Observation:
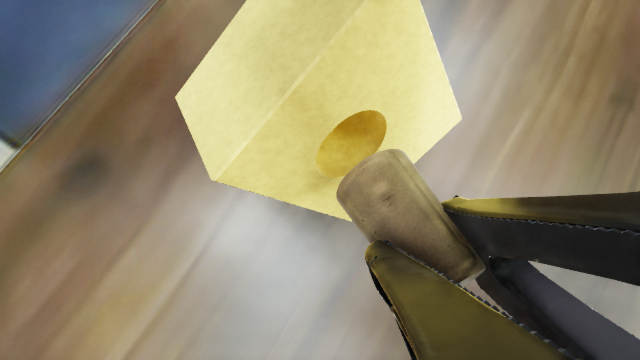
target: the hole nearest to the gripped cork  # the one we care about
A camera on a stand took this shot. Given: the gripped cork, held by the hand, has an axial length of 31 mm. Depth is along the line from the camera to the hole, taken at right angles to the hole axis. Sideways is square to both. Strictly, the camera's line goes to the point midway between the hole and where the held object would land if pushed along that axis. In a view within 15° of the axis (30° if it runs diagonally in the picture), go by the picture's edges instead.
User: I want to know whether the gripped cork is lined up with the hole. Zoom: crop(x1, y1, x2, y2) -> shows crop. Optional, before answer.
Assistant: crop(270, 70, 560, 360)
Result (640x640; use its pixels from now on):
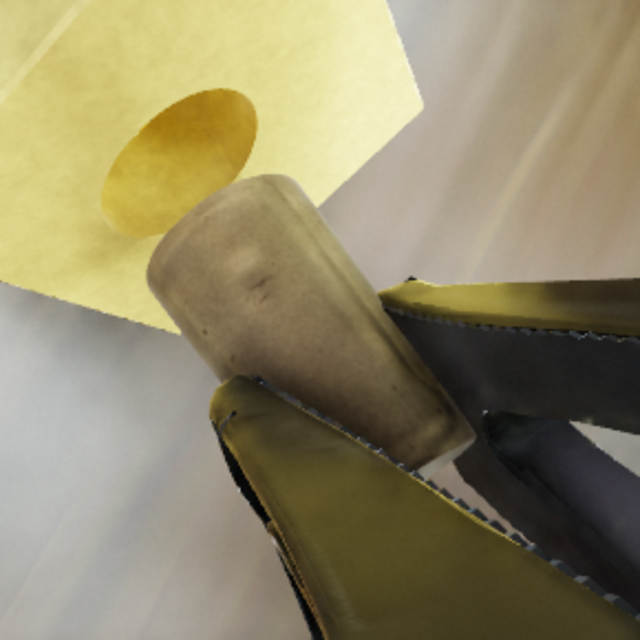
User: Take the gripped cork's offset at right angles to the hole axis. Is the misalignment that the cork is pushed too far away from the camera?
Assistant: No
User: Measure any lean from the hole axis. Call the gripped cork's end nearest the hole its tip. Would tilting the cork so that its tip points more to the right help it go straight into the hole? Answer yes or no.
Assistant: no
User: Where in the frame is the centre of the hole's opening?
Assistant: (182, 169)
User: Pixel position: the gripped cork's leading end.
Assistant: (224, 240)
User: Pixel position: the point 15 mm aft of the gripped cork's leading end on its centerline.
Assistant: (301, 343)
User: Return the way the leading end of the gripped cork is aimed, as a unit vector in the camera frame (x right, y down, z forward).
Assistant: [-0.44, -0.71, 0.55]
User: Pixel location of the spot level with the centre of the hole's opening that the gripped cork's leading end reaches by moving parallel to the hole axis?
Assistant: (166, 174)
